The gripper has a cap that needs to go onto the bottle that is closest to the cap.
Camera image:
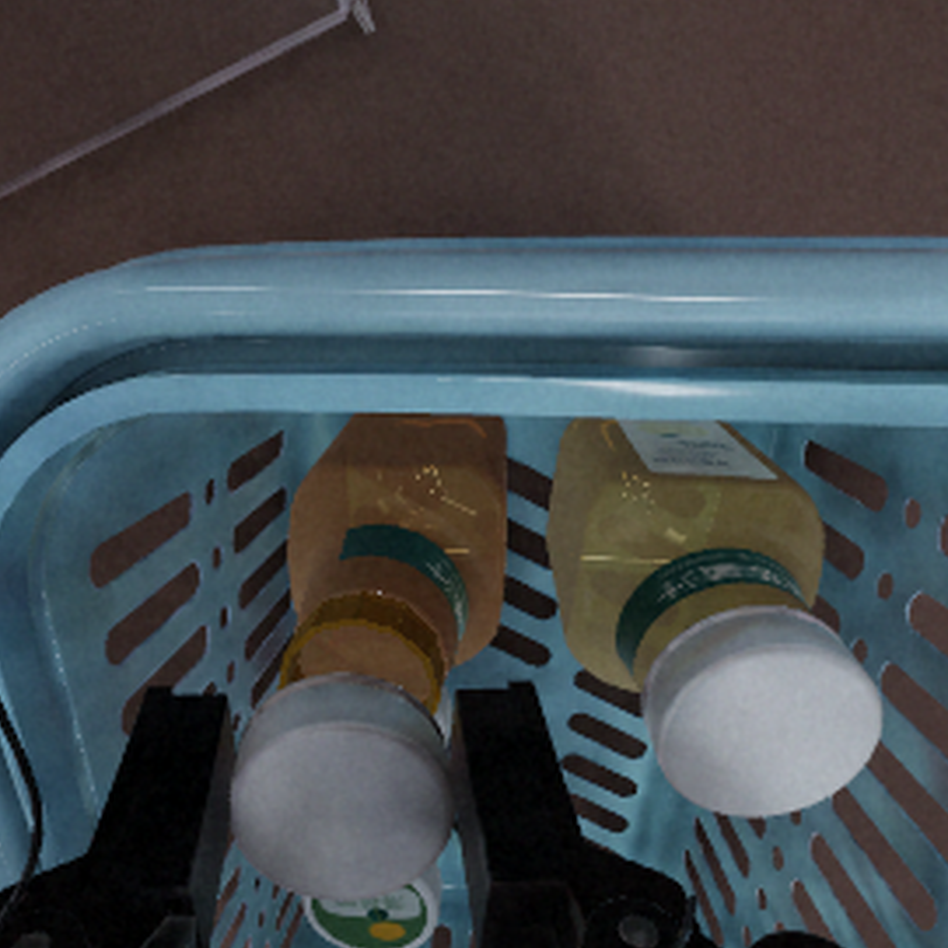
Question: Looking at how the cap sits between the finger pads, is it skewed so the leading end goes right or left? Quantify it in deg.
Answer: 0°

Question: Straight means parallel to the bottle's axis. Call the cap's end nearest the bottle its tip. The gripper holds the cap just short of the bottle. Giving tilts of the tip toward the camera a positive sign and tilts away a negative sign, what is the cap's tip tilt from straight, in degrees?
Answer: -4°

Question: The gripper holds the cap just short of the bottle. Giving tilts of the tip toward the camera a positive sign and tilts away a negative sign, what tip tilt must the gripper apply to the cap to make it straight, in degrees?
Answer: +4°

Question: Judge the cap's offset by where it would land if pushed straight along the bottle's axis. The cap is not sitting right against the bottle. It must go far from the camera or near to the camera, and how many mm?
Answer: Near to the camera, by 5.8 mm.

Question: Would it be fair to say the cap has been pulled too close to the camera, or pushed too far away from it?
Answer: pushed

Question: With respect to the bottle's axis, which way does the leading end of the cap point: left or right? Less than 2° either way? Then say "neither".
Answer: left
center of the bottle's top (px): (358, 693)
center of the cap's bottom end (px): (343, 764)
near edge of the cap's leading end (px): (369, 674)
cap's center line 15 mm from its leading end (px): (342, 814)
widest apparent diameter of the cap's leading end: 209 px
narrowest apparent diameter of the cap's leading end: 172 px
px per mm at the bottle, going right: 5.0
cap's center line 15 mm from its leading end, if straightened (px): (327, 815)
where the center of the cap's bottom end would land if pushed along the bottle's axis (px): (356, 718)
